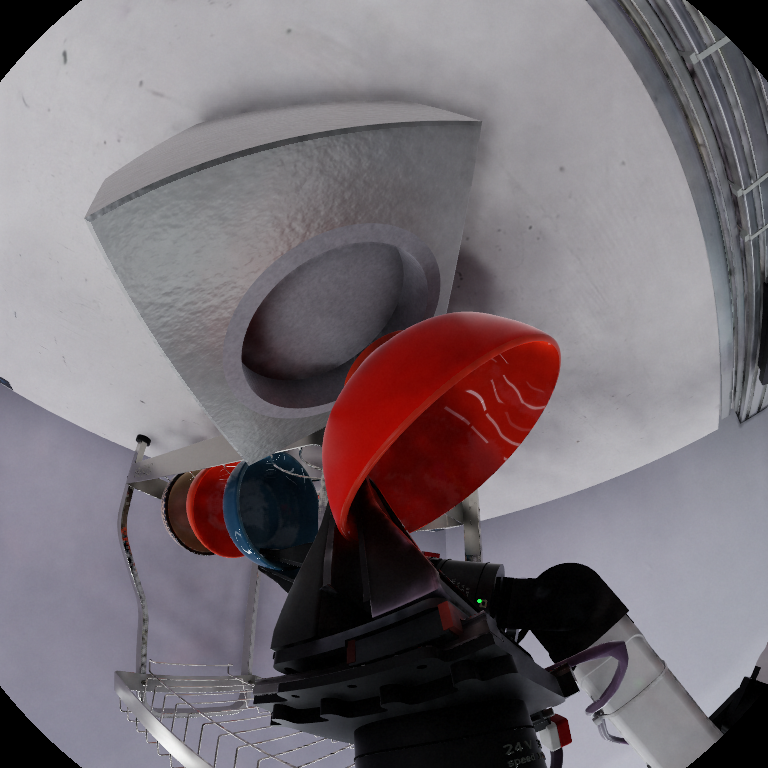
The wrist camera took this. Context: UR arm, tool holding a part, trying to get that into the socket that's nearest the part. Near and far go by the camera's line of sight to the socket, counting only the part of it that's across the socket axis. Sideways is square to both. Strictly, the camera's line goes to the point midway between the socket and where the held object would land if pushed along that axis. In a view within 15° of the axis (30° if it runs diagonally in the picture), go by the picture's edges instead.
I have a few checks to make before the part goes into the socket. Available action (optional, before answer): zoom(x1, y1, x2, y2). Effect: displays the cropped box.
zoom(220, 140, 560, 480)
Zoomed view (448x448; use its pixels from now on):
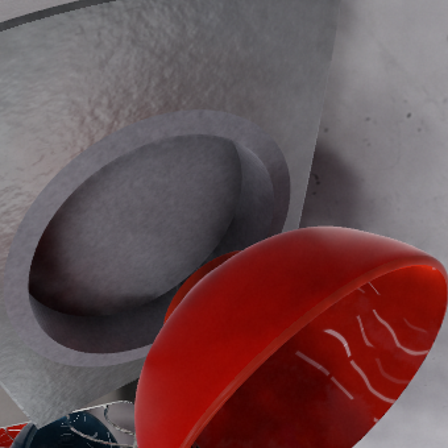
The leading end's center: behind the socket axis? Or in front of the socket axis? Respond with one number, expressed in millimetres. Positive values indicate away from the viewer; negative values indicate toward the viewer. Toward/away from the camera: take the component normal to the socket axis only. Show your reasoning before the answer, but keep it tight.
Leading end at (221, 307), socket at (162, 260)
Gap along the axis ≈ 7.7 mm
Pushed straight in, it lands at (210, 293)
Its miss has a component of 54.9 px away from the viewer
Scale that way ≈ 1.65 px/mm
Offset = 54.9 / 1.65 = 33.3 mm
So: +33.3
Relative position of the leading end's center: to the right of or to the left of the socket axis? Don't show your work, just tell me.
Right
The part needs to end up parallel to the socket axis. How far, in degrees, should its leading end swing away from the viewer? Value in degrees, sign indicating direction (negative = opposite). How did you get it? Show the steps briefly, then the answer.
Leading end at (221, 307)
50 mm back along its center line: (310, 401)
If it were straight, that would be at (305, 413)
The difference has a component of 4.6 px toward the viewer
At about 0.66 px/mm, that's 4.6 / 0.66 = 7.0 mm
Its rear end leans asin(7.0 / 50) = 8° that way, so its leading end points away from the viewer
So: -8
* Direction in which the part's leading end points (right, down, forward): [-0.54, -0.60, 0.59]
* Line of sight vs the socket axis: 51°
